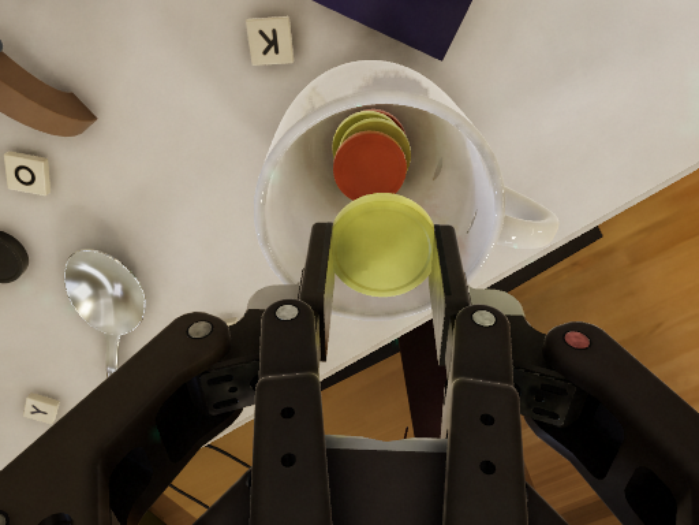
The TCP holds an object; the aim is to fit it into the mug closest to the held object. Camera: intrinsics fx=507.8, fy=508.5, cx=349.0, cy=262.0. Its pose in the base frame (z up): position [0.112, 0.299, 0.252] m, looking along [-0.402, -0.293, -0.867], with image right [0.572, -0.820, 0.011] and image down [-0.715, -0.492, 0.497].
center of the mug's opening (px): (379, 221)
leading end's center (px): (382, 242)
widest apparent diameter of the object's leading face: 108 px
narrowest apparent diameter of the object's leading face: 95 px
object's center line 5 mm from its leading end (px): (382, 250)
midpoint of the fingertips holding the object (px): (382, 249)
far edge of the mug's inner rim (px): (393, 314)
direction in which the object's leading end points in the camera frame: [0.05, -0.50, 0.86]
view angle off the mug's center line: 25°
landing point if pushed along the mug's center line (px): (379, 223)
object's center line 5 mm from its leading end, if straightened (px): (383, 250)
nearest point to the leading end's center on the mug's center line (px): (382, 240)

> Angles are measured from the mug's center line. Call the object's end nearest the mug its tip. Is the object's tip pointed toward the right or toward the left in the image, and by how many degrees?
Toward the right, 4°

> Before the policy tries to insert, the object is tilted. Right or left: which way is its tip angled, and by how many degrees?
Right, 4 degrees

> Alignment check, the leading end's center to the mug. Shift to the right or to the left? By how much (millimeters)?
right, 0.1 mm

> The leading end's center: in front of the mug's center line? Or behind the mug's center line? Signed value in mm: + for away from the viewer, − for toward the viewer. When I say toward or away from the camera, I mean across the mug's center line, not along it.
+0.7

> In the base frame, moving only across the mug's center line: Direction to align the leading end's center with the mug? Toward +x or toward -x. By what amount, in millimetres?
+x, 0.6 mm

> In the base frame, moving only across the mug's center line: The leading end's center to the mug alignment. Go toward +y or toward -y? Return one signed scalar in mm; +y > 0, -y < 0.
+0.4

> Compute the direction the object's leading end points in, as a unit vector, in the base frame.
[0.04, -0.05, -1.00]

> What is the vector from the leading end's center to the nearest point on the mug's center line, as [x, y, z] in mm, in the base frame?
[0.6, 0.4, 0.0]

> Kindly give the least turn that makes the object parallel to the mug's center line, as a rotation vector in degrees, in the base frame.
[3, 2, 0]
